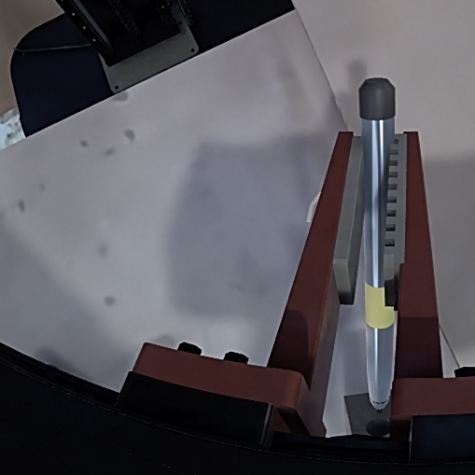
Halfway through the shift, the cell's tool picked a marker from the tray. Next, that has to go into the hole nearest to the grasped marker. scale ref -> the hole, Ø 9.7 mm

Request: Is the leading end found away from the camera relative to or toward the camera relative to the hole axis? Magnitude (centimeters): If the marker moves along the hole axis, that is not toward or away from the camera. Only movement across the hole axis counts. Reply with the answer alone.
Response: 0.01 cm toward
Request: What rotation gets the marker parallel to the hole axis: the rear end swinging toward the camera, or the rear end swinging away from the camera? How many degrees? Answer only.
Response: 5 degrees away
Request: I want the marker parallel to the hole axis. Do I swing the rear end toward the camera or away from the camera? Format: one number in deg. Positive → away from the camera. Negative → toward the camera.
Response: 5
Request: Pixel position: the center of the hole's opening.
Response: [378, 427]
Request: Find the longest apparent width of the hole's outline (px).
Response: 26
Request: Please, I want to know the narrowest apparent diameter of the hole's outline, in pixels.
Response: 18
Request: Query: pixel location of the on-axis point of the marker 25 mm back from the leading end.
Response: [379, 371]
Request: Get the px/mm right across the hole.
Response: 2.7
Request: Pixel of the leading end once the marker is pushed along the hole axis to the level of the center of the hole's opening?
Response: [379, 427]
